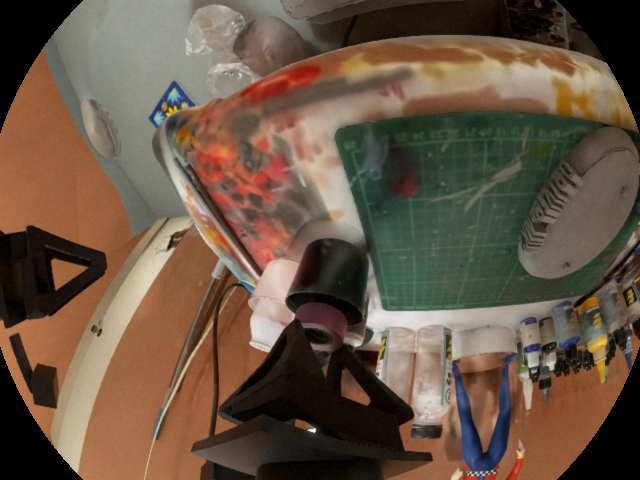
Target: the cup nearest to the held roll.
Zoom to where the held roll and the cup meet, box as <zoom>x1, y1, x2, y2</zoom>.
<zoom>240, 240, 400, 400</zoom>
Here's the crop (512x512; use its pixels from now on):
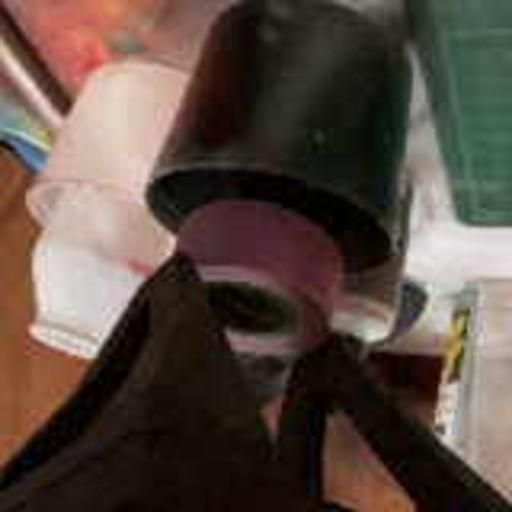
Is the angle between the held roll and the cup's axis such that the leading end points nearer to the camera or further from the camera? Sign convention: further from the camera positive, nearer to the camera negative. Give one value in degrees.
12
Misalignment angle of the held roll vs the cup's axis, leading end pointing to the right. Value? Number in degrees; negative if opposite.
1
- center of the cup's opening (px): [267, 230]
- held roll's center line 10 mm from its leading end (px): [252, 285]
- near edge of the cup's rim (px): [281, 175]
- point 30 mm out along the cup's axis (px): [237, 341]
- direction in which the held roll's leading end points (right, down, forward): [0.23, -0.58, 0.78]
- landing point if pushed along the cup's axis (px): [267, 230]
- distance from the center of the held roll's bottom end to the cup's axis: 0 mm
